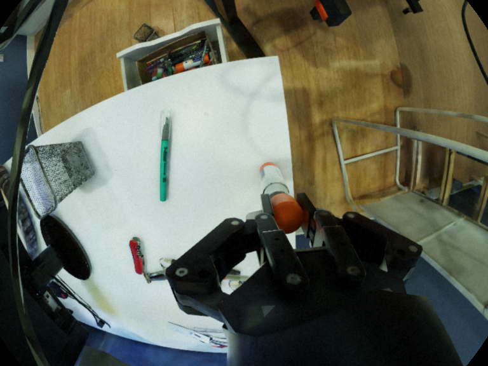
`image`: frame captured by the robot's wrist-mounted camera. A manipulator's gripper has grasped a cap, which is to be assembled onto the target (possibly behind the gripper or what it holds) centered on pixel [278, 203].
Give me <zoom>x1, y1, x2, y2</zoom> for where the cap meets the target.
<zoom>240, 160, 340, 260</zoom>
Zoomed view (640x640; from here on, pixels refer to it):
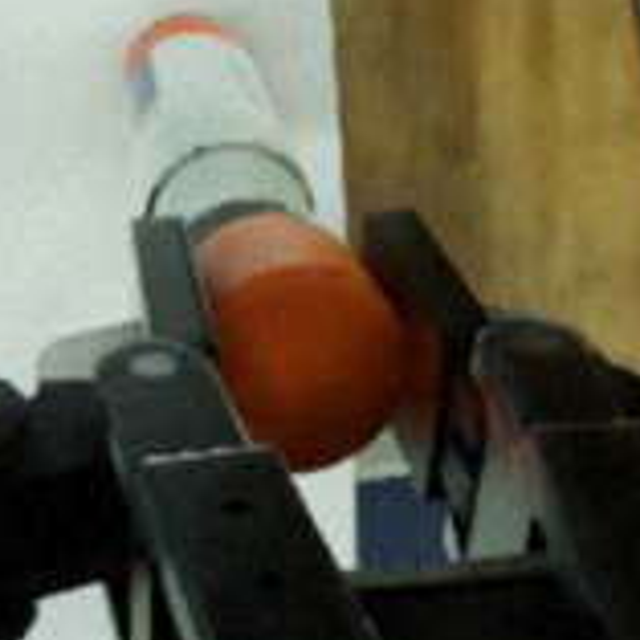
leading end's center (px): [268, 310]
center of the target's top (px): [246, 276]
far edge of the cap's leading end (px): [294, 397]
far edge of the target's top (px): [266, 347]
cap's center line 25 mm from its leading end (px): [300, 374]
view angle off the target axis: 27°
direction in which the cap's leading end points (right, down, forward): [0.03, -0.18, 0.98]
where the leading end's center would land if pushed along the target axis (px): [261, 288]

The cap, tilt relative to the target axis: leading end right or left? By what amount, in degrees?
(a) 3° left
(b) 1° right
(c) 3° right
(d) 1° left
a

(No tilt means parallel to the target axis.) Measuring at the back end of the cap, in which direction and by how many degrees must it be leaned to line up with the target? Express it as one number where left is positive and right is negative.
+3°

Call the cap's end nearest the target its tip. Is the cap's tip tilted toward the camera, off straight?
No.

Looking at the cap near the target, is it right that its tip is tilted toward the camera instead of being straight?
No

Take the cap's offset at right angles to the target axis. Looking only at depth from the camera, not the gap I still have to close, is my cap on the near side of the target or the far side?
It's on the far side.

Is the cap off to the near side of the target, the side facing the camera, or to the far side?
far

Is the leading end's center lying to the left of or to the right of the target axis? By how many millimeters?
right, 2 mm

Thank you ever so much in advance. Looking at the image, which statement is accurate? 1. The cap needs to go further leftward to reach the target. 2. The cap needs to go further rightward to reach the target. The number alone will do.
1
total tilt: 10°
